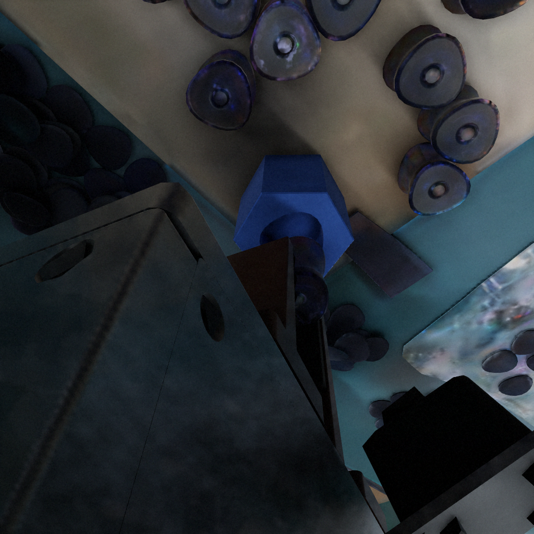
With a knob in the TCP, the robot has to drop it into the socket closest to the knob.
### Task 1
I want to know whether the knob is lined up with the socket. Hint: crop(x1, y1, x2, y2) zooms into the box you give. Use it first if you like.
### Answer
crop(250, 190, 370, 310)
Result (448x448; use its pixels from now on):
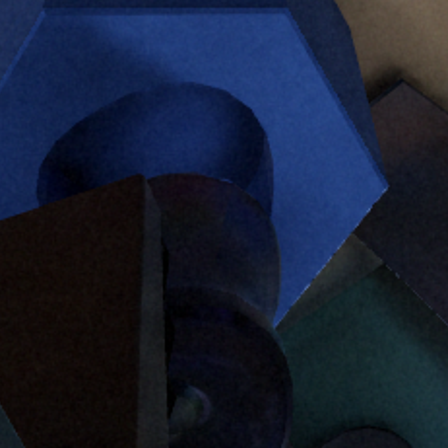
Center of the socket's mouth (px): (162,189)
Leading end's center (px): (166,272)
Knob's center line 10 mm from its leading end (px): (167,337)
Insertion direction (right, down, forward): [0.04, -0.60, 0.80]
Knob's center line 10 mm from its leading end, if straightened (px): (167,336)
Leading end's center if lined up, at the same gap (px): (163,256)
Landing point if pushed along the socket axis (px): (164,205)
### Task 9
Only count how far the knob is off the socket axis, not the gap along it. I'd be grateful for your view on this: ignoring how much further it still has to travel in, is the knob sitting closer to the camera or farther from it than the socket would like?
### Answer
farther
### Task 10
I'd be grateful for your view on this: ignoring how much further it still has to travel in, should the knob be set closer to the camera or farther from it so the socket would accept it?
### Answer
closer
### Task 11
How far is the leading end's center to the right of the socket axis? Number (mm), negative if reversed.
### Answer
0.2
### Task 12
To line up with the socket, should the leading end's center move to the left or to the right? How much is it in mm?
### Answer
0.2 mm left
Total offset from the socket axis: 2.0 mm
